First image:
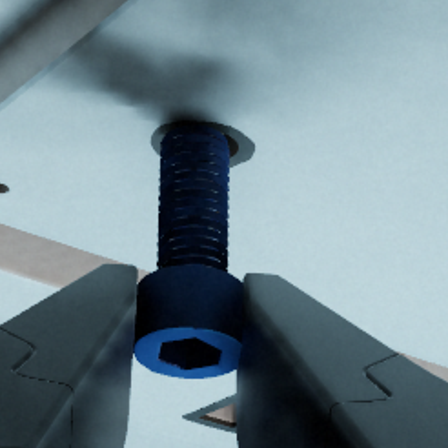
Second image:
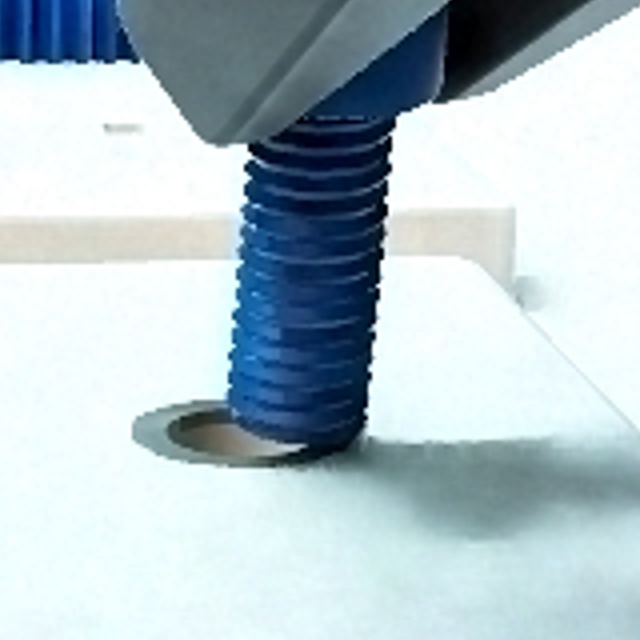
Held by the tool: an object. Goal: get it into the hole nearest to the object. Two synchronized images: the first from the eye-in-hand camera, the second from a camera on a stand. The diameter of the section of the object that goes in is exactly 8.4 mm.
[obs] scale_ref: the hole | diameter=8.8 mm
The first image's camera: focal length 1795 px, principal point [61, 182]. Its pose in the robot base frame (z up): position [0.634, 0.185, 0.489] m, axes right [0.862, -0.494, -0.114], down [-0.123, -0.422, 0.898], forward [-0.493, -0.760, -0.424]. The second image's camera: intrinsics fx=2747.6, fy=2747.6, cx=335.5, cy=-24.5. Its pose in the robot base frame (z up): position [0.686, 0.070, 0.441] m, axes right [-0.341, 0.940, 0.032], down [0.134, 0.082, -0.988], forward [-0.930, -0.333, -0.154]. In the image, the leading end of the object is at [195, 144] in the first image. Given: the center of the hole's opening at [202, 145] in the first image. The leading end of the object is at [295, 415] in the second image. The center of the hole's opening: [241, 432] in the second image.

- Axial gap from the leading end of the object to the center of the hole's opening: 1.8 mm
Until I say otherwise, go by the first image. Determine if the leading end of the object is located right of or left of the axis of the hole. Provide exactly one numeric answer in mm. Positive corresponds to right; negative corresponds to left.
-0.9
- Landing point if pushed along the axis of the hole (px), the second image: [295, 446]
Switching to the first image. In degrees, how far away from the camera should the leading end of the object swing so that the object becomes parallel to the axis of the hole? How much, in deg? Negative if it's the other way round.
-6.8
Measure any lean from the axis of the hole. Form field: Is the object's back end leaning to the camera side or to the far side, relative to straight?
The back end leans 6.8° to the camera side.
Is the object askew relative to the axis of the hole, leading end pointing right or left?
Left
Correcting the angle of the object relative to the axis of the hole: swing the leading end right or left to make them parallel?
Right
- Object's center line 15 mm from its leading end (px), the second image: [313, 170]
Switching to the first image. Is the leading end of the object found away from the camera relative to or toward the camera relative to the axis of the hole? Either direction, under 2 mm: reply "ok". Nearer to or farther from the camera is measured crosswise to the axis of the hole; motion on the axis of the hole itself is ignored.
Toward
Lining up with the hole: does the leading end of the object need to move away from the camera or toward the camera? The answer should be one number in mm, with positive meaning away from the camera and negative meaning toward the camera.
+3.8
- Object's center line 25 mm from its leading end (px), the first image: [189, 330]
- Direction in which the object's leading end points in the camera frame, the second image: [-0.07, 0.96, 0.27]
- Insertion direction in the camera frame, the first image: [0.11, -0.90, 0.42]
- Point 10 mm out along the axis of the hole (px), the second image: [245, 265]
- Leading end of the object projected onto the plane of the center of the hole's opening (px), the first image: [196, 130]
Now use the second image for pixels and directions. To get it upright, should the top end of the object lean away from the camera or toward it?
away
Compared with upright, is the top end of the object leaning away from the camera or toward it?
toward
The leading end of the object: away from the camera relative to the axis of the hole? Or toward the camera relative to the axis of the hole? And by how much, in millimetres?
Toward, 2.3 mm
